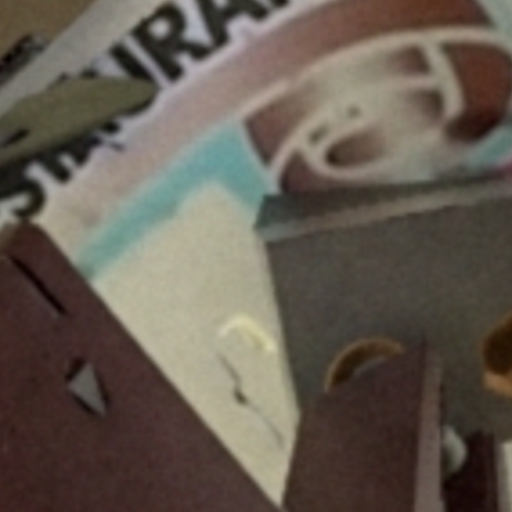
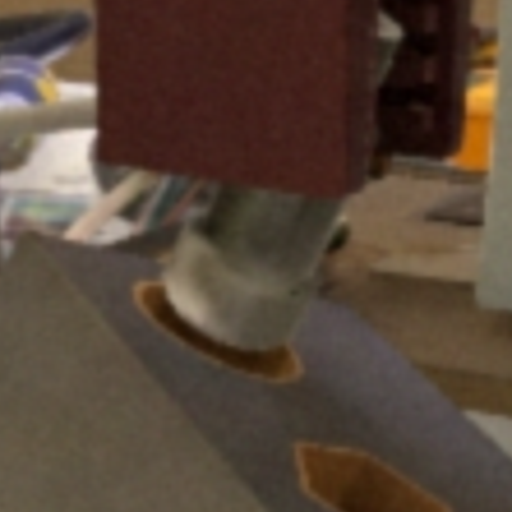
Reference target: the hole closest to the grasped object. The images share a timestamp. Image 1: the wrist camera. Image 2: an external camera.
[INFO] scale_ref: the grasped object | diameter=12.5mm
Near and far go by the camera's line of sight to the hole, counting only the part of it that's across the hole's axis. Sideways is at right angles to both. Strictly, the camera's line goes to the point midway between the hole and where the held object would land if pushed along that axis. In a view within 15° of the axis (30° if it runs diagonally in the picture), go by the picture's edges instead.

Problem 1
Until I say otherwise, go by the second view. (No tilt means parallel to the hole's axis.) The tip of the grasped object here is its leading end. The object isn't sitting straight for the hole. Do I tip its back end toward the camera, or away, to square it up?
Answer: Away
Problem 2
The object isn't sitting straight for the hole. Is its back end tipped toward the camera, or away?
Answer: Toward
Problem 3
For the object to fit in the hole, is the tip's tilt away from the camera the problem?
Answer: Yes
